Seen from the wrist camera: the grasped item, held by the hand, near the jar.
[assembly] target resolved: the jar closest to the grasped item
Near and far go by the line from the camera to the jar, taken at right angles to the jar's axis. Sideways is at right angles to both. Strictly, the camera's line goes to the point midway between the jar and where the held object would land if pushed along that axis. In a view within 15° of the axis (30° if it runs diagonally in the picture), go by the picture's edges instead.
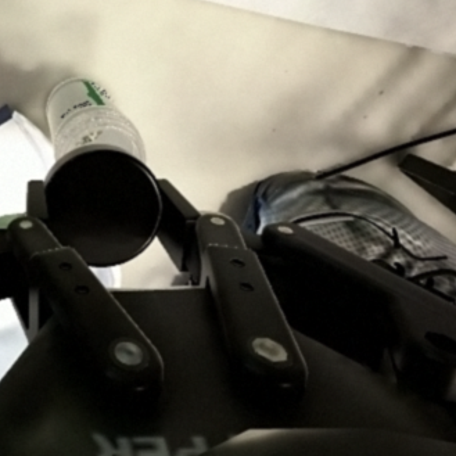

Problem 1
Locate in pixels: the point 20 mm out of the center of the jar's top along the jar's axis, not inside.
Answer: (113, 184)
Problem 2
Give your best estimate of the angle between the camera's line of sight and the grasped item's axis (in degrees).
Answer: 21°
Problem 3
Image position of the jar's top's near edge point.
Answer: (89, 127)
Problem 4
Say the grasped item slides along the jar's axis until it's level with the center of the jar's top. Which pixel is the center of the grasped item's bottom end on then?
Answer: (87, 171)
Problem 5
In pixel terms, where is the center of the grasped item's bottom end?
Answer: (97, 200)
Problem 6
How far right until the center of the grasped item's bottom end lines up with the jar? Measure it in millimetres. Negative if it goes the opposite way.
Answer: 8.9
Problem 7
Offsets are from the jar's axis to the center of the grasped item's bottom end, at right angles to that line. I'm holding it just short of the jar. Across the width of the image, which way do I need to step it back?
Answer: To the right.
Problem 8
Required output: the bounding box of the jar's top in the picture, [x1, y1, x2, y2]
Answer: [61, 124, 146, 202]
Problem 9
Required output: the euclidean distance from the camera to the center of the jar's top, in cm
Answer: 19.4 cm
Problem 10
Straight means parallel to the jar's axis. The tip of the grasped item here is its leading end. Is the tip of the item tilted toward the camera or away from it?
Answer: away
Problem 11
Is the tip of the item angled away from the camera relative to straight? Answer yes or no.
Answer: yes
